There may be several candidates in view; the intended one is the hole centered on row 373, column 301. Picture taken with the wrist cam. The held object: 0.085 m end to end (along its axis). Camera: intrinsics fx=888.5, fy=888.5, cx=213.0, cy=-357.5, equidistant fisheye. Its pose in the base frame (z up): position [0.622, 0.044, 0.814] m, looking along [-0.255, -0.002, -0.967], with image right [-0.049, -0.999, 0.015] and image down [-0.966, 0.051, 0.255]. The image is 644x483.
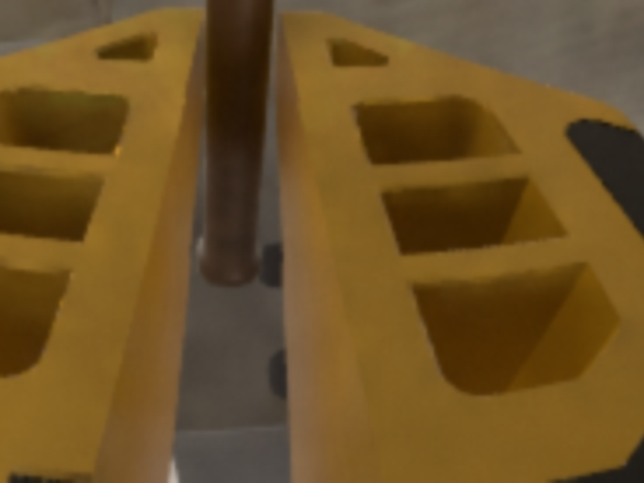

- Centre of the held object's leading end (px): [228, 266]
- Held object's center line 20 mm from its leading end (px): [233, 173]
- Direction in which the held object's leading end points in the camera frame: [-0.01, 0.96, 0.26]
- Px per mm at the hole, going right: 6.7
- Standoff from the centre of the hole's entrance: 30 mm
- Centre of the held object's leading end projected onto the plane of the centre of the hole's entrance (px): [236, 369]
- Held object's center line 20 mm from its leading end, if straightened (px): [222, 172]

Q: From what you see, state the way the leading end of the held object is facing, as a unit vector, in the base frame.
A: [-1.00, 0.06, -0.01]

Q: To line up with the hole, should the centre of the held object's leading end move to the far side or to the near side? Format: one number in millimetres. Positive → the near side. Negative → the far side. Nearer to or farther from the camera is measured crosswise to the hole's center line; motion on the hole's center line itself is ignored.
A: 1

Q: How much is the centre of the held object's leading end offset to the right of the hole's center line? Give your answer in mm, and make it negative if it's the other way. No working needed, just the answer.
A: -10

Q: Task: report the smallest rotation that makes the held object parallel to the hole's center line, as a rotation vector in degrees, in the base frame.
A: [0, 0, 4]

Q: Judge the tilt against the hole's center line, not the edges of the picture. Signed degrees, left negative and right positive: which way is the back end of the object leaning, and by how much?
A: +4°

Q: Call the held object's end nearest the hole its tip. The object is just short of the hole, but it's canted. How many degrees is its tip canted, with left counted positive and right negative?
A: +4°

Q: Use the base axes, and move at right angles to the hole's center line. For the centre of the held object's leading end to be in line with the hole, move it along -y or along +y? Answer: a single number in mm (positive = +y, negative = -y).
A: -10

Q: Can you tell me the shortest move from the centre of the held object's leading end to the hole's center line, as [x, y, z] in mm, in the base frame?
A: [0.0, -9.7, 1.4]
